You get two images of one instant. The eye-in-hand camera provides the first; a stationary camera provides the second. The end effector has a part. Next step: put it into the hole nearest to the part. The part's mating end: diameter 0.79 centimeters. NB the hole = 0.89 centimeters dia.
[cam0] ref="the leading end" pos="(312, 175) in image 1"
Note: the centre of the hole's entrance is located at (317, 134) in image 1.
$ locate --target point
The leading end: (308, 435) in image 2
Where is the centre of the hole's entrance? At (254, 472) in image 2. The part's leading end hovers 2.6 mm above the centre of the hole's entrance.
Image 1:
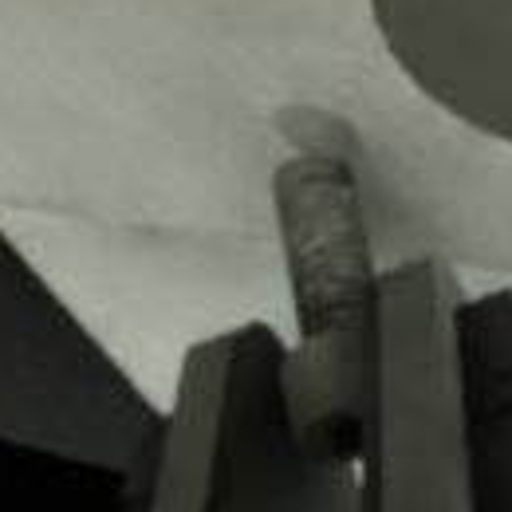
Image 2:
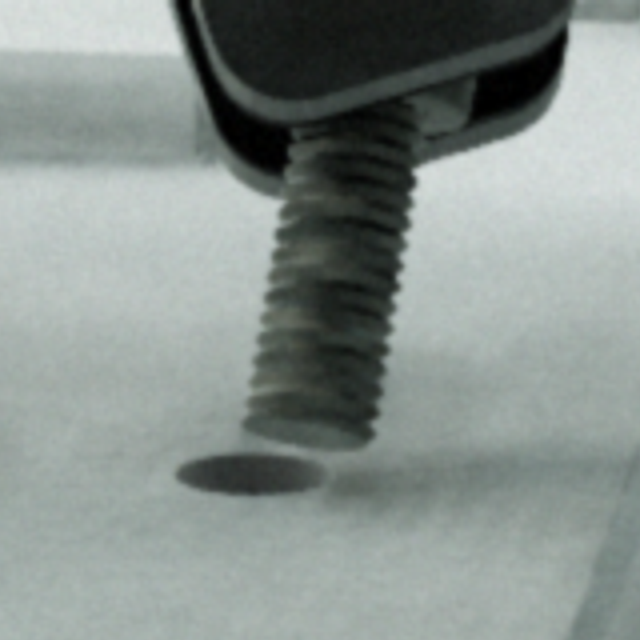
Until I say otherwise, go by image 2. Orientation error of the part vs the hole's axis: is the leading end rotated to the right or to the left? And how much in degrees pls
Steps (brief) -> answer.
Leading end at (308, 435)
10 mm back along its center line: (336, 269)
If it were straight, that would be at (307, 267)
The difference has a component of 29.0 px to the right
At about 17.21 px/mm, that's 29.0 / 17.21 = 1.7 mm
Its rear end leans asin(1.7 / 10) = 10° that way, so its leading end points to the left
=> 10 degrees left
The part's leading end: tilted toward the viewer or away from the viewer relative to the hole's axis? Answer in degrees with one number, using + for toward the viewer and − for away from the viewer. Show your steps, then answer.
If it were straight, the part would be seen about 75° from end-on
It's seen about 101° from end-on
Its rear end leans 101 - 75 = 26° away from the viewer, so its leading end points toward the viewer
=> 26
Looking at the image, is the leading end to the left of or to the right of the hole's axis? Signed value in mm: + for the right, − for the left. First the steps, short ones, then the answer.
Leading end at (308, 435), hole at (254, 472)
Gap along the axis ≈ 2.6 mm
Pushed straight in, it lands at (308, 478)
Its miss has a component of 53.9 px to the right
Scale that way ≈ 17.11 px/mm
Offset = 53.9 / 17.11 = 3.2 mm
=> 3.2
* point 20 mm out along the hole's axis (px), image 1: (246, 312)
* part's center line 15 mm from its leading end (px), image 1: (338, 308)
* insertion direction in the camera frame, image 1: [0.32, -0.84, 0.44]
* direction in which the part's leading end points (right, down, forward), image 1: [-0.17, -0.85, 0.50]
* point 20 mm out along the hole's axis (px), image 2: (252, 137)
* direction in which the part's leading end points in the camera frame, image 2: [-0.16, 0.98, -0.13]
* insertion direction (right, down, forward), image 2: [-0.01, 0.94, 0.34]
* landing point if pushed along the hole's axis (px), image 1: (320, 154)
